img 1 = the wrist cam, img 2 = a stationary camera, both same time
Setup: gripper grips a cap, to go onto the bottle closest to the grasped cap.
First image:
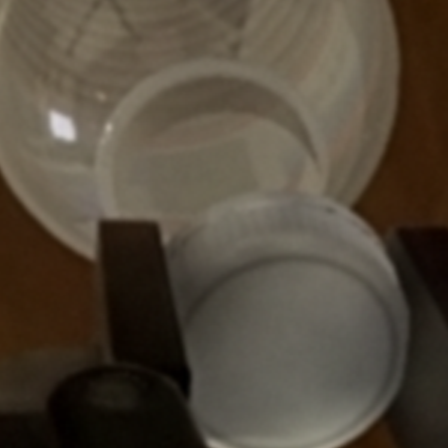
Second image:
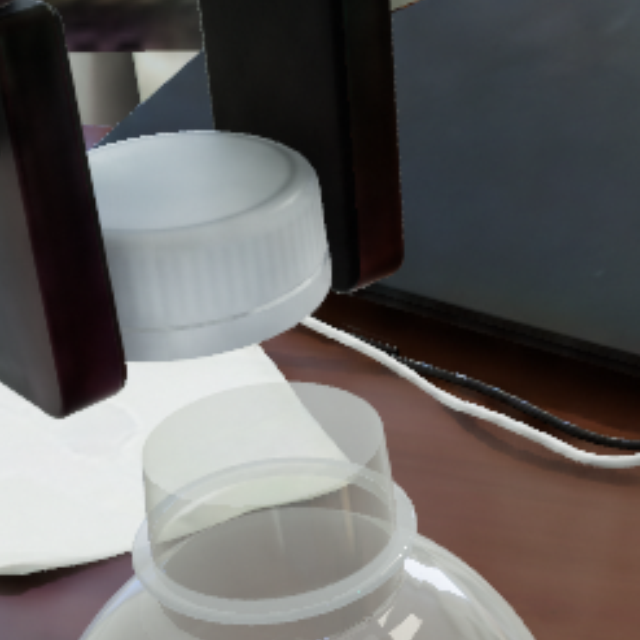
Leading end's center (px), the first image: (270, 306)
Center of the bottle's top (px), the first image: (223, 206)
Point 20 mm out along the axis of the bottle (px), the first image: (243, 285)
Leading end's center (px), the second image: (184, 291)
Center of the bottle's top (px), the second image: (262, 439)
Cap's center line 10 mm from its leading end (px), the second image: (171, 196)
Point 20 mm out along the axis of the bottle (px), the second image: (239, 259)
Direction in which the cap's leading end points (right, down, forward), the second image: [0.05, 0.89, 0.45]
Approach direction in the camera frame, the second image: [0.07, 0.90, 0.43]
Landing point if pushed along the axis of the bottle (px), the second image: (205, 439)
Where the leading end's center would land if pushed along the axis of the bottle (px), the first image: (251, 240)
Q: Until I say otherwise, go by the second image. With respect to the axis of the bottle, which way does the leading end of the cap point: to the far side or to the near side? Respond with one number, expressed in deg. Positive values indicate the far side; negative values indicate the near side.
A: 1
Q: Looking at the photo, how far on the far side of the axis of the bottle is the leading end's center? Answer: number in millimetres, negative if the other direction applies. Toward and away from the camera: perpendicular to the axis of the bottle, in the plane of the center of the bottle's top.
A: 1.7
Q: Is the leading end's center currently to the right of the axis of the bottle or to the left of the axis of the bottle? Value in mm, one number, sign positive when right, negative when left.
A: -5.6
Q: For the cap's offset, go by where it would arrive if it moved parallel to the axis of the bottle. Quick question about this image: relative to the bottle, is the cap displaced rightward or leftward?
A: It's displaced leftward.
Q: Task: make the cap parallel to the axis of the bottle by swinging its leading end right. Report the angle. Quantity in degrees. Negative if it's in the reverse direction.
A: 0
